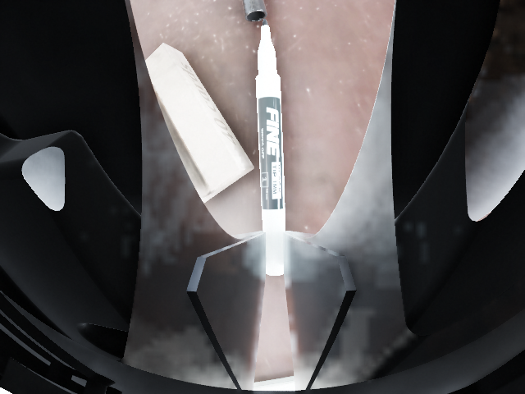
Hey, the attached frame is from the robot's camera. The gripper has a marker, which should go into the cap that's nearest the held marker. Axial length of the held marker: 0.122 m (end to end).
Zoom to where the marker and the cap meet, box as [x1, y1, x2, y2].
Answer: [200, 0, 300, 100]
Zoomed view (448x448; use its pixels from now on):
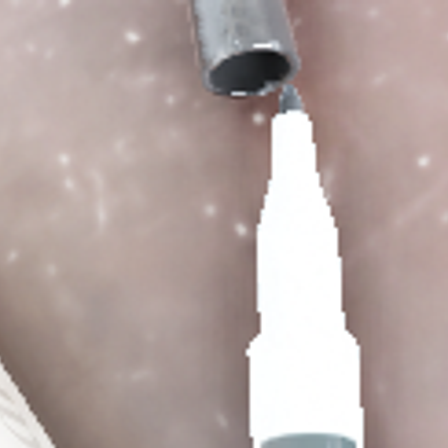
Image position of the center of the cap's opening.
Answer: [250, 73]
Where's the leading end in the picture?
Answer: [289, 84]
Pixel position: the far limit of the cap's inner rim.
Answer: [255, 92]
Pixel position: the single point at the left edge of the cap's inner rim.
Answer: [210, 81]
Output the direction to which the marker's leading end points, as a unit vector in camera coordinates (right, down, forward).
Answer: [-0.04, -1.00, -0.05]
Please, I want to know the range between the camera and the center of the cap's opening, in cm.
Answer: 14.2 cm
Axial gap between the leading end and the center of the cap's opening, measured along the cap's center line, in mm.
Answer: 2.3 mm
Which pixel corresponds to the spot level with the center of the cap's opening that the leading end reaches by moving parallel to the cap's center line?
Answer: [285, 68]
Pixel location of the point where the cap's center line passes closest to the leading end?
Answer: [254, 89]
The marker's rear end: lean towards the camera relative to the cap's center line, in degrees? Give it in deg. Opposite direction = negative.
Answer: 4.3
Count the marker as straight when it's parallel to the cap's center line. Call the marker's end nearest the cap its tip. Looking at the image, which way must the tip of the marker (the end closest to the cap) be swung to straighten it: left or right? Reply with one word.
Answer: left
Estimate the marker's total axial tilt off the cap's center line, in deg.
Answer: 8.5°
